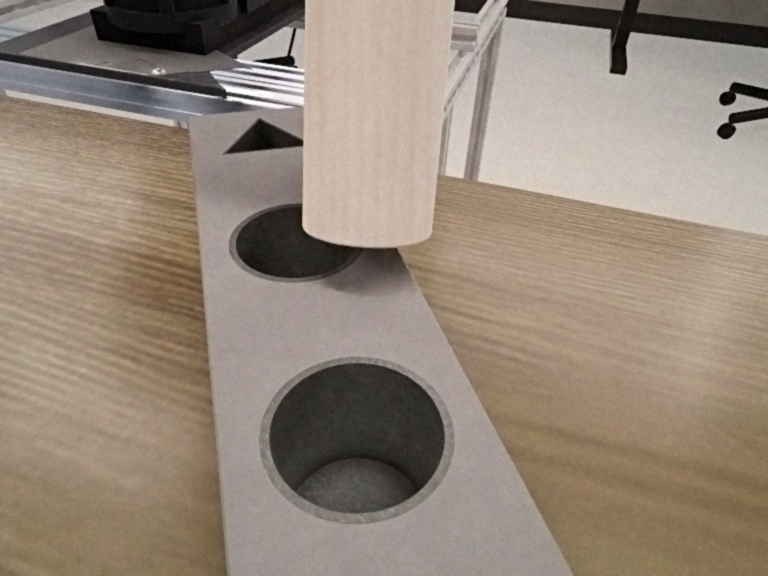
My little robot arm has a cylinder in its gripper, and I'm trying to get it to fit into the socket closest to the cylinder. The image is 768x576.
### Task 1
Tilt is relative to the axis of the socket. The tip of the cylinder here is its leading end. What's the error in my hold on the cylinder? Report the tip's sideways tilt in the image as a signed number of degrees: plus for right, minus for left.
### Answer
-4°
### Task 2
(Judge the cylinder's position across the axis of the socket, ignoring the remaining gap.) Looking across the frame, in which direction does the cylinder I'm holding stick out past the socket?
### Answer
To the right.
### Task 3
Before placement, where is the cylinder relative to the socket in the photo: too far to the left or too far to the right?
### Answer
It's too far to the right.
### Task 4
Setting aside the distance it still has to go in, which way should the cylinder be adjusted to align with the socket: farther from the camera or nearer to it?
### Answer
Farther
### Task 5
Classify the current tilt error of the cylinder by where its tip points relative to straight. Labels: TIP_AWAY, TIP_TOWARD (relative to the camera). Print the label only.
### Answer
TIP_TOWARD
